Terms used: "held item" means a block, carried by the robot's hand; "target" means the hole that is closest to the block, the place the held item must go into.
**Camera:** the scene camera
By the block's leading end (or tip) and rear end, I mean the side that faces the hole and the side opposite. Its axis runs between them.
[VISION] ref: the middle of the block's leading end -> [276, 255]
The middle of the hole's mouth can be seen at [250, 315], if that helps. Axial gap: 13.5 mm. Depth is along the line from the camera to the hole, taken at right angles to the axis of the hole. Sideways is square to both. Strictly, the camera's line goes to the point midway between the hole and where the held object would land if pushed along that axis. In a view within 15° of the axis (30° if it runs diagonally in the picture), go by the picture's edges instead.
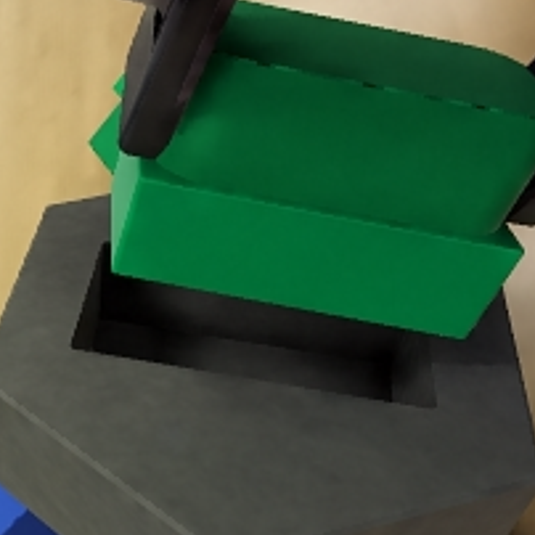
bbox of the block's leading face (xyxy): [110, 181, 467, 340]
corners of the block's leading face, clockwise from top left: [111, 181], [416, 240], [467, 340], [110, 273]
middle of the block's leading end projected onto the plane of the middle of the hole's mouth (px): [263, 308]
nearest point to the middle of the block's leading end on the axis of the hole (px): [262, 263]
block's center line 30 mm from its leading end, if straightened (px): [310, 111]
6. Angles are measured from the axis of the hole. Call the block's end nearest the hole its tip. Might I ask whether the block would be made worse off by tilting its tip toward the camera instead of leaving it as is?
Yes
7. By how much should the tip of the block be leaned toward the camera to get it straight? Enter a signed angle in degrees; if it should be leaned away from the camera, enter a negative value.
-7°
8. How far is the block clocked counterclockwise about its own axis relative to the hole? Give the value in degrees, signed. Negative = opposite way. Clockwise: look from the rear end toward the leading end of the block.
+10
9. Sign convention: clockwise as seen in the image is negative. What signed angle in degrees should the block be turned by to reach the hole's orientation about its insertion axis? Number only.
-10
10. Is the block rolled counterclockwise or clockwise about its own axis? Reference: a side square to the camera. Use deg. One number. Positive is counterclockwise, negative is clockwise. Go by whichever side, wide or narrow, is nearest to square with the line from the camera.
+21
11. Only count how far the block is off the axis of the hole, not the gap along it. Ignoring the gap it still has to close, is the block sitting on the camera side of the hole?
No
